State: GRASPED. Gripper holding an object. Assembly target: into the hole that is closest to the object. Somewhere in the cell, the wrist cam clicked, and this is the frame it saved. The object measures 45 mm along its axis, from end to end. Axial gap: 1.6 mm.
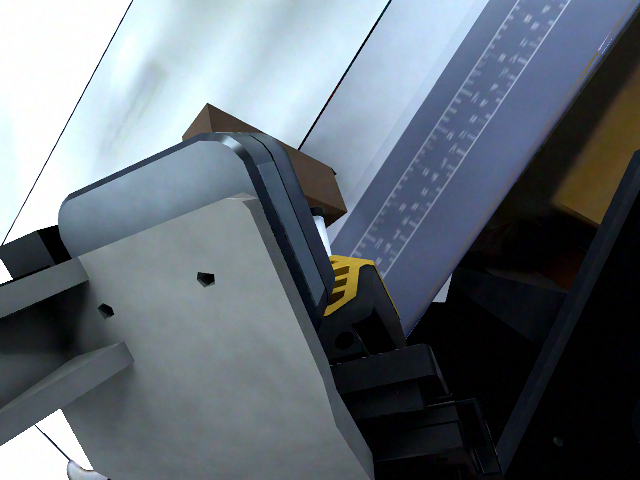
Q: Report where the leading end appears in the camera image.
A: (315, 220)
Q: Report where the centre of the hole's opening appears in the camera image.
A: (313, 213)
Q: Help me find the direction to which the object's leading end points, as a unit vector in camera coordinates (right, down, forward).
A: [-0.15, -0.86, 0.49]
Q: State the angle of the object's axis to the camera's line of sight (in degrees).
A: 57°
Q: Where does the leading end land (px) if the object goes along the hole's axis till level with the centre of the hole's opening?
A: (314, 217)
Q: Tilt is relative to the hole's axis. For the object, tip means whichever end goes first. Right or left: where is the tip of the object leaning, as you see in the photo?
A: right
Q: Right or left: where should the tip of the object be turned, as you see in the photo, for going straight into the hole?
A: left
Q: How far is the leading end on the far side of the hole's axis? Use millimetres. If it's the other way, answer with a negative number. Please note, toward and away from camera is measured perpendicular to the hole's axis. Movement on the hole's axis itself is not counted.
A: 4.5
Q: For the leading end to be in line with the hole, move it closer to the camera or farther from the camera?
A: closer
